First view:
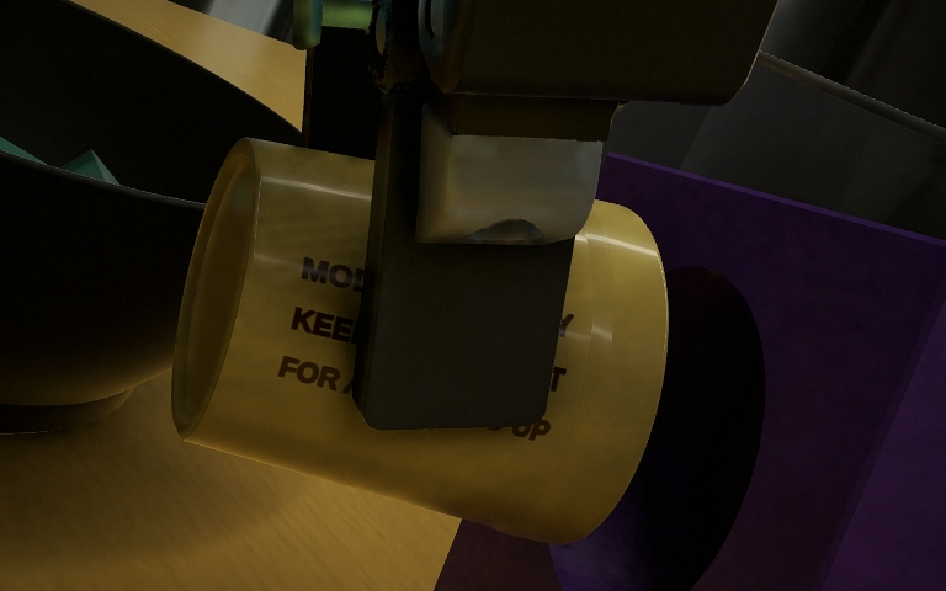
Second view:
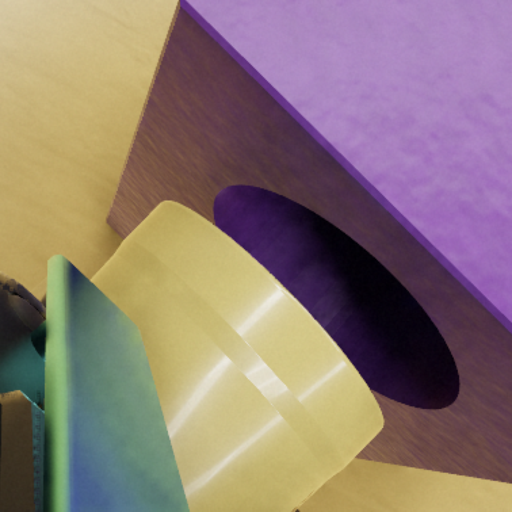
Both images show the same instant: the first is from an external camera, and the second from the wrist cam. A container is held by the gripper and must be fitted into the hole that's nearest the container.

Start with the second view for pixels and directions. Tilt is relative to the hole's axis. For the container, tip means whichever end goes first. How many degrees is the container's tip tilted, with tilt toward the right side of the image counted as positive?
2.8°

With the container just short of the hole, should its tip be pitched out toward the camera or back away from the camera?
Back away from the camera

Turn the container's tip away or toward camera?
away

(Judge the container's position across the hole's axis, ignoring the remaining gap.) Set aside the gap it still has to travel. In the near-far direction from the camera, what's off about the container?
It's too near the camera.

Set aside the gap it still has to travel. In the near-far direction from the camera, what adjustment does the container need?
Move it farther from the camera.
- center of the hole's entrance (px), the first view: [644, 441]
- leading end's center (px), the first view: [579, 372]
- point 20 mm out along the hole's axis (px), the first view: [521, 402]
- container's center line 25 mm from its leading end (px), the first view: [411, 338]
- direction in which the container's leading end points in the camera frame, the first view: [0.91, 0.20, 0.37]
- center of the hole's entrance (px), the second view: [325, 301]
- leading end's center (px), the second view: [266, 314]
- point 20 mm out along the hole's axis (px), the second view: [241, 396]
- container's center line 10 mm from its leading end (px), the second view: [217, 363]
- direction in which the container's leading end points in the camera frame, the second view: [0.71, -0.66, 0.25]
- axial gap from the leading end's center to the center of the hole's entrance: 0.99 cm
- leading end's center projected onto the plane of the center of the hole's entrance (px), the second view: [308, 267]
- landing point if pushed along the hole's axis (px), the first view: [637, 391]

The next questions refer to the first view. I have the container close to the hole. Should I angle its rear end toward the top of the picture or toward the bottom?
Top

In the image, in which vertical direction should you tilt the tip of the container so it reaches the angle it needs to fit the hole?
Down

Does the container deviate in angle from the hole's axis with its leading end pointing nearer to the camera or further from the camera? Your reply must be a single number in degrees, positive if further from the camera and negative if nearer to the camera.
-2.8
